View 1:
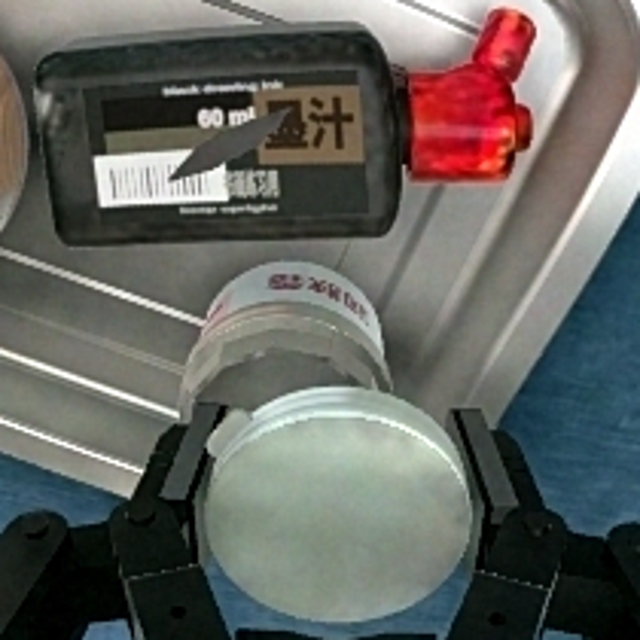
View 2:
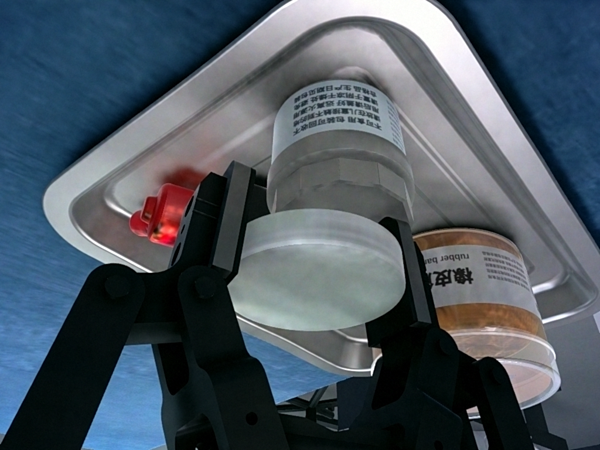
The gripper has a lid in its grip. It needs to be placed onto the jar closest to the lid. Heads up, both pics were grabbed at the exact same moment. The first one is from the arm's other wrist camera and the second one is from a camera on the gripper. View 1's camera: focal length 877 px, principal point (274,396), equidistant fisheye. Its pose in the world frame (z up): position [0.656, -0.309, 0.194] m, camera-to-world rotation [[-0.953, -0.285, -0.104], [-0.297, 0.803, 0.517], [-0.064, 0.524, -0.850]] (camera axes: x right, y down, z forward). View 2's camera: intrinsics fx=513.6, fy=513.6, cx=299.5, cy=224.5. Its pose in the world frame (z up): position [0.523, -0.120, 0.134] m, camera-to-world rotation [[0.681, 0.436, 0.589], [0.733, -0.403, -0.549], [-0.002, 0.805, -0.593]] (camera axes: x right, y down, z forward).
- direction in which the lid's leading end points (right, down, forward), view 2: [0.01, -0.82, 0.58]
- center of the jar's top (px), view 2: (341,227)
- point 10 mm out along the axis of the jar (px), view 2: (343,252)
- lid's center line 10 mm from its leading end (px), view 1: (337,527)
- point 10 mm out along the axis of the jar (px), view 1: (279,466)
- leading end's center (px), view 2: (311,261)
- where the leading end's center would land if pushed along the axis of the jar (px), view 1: (338,446)
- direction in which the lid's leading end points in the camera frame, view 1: [0.07, -0.50, 0.86]
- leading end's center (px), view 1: (338,496)
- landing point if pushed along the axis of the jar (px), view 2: (311,213)
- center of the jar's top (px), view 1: (282,439)
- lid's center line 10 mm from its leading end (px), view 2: (311,291)
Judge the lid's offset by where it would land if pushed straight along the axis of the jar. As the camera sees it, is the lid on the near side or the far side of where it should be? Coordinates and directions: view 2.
the near side
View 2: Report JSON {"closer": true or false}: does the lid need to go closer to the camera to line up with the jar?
{"closer": false}
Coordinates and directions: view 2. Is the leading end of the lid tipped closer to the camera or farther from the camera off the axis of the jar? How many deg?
1.2° closer
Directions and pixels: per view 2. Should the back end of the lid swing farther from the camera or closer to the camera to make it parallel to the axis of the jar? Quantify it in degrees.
1.2° closer
